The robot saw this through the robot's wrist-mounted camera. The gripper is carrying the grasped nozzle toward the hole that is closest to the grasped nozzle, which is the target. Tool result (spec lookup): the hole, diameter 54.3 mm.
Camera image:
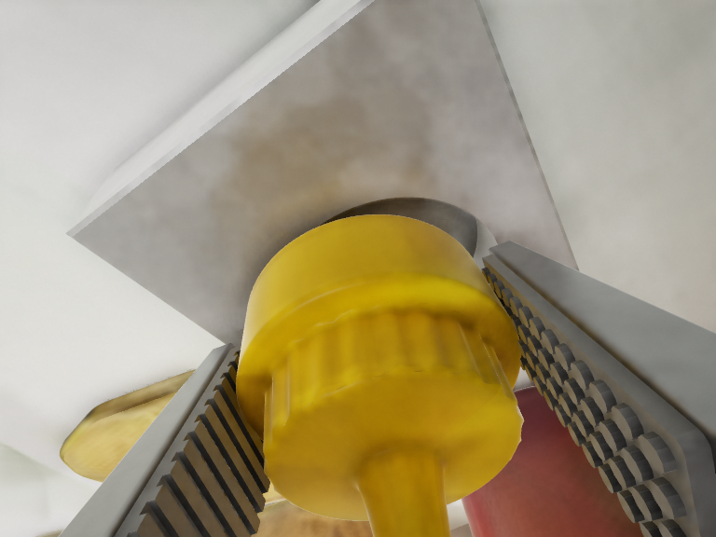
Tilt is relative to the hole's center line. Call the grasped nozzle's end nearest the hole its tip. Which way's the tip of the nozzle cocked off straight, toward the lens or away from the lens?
Away

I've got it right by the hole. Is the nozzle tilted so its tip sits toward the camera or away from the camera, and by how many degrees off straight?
Tip away from the camera, 4°

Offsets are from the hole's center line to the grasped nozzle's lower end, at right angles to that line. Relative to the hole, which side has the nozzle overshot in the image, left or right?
Left

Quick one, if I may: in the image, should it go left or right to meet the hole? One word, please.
right
